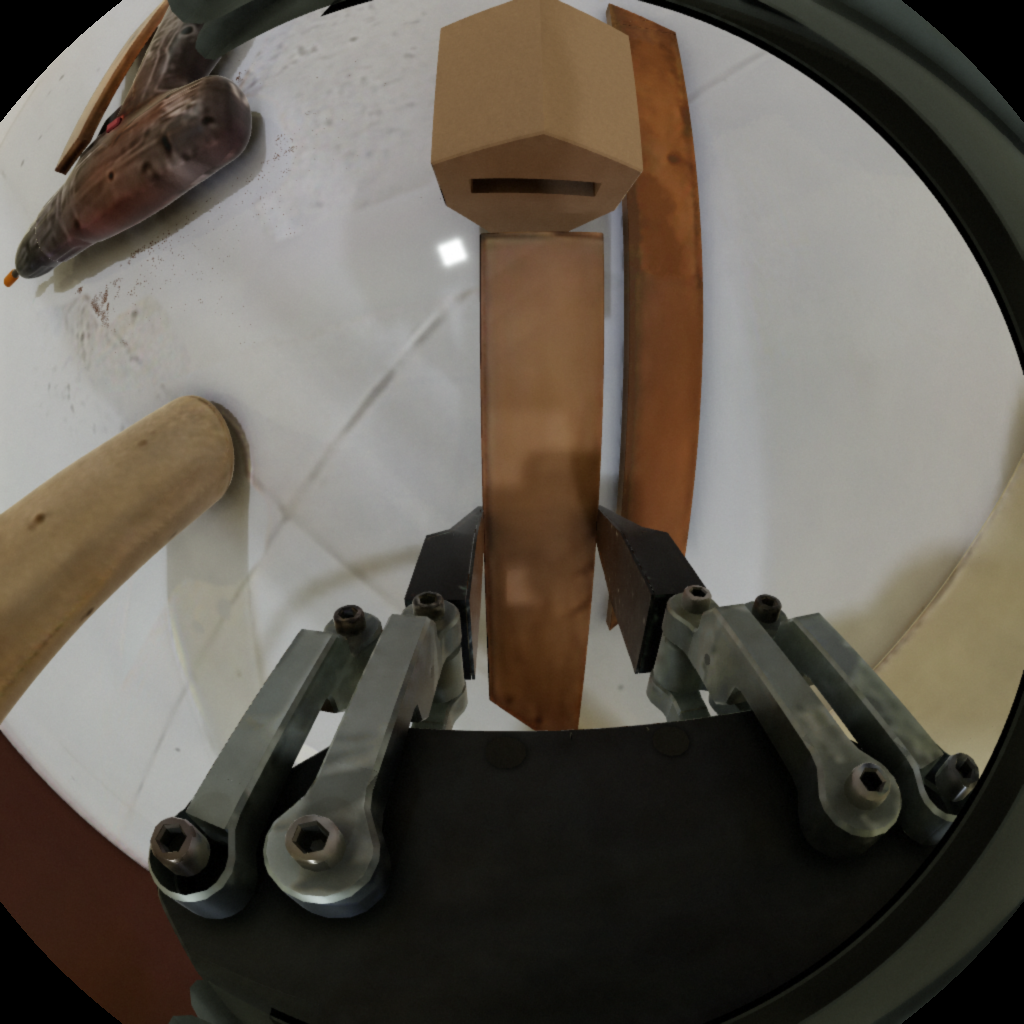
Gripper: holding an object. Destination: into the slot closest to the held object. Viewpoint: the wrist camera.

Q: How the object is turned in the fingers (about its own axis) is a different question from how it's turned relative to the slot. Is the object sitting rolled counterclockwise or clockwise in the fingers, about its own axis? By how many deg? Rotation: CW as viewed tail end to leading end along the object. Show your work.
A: Across its leading end, its midline runs from (480, 233) to (600, 236)
Square in the fingers, that would run from (480, 233) to (600, 236)
So it's rolled about 0°
Final answer: 0°
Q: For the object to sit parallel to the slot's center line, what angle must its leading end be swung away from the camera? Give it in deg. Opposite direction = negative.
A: +1
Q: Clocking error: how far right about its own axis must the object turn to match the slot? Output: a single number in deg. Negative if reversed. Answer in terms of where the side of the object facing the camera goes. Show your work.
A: Across its leading end, its midline runs from (480, 233) to (600, 236)
Matched to the slot, that would run from (480, 233) to (600, 236)
So it's rolled about 0°
Final answer: 0
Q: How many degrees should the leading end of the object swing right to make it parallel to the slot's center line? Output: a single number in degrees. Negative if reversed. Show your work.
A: Leading end at (541, 233)
50 mm back along its center line: (542, 405)
If it were straight, that would be at (540, 405)
The difference has a component of 1.1 px right
At about 3.55 px/mm, that's 1.1 / 3.55 = 0.3 mm
Its tail end leans asin(0.3 / 50) = 0° that way
Final answer: 0
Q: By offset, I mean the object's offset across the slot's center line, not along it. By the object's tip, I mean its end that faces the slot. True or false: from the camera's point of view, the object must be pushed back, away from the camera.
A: False
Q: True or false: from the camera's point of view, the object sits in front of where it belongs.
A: False
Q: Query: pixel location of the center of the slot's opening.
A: (534, 186)
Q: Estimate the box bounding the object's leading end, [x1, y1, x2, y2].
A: [480, 229, 603, 240]
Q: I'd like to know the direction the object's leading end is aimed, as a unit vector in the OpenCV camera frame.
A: [-0.01, -0.95, -0.32]
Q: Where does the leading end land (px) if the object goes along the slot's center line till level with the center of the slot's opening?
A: (540, 195)
